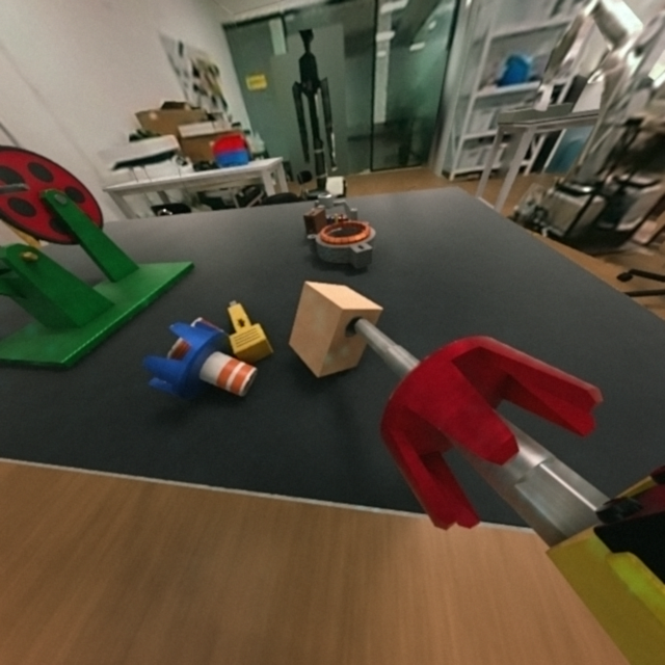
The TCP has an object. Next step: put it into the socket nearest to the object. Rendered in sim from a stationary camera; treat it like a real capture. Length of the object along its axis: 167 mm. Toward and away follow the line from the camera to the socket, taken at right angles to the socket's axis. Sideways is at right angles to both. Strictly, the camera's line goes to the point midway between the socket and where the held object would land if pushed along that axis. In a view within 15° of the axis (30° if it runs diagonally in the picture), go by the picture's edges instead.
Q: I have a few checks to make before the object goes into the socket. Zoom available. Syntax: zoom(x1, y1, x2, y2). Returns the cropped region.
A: zoom(310, 290, 420, 400)
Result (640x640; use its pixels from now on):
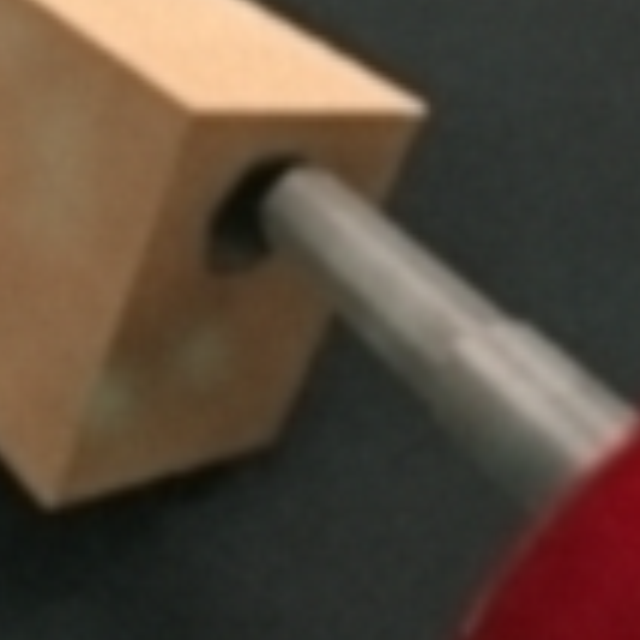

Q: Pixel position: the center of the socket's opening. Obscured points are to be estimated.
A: [257, 214]

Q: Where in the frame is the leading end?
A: [297, 206]

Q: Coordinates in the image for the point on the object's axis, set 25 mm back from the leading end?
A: [410, 309]

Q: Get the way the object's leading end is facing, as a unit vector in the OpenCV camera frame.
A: [-0.34, -0.45, 0.83]

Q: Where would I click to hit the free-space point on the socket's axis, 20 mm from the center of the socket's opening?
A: [376, 304]

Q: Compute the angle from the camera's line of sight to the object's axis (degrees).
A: 38.1

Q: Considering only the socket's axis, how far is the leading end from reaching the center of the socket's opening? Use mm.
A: 4.4 mm

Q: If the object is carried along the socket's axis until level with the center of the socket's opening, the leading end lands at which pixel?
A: [272, 188]

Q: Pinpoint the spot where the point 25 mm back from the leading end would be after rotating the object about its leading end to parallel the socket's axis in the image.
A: [459, 323]

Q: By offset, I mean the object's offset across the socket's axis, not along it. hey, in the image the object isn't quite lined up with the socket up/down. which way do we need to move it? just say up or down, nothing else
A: down

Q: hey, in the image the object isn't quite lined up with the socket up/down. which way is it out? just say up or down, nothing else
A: up

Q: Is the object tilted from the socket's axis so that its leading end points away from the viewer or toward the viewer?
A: Away

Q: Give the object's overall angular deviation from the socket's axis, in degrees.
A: 20.5
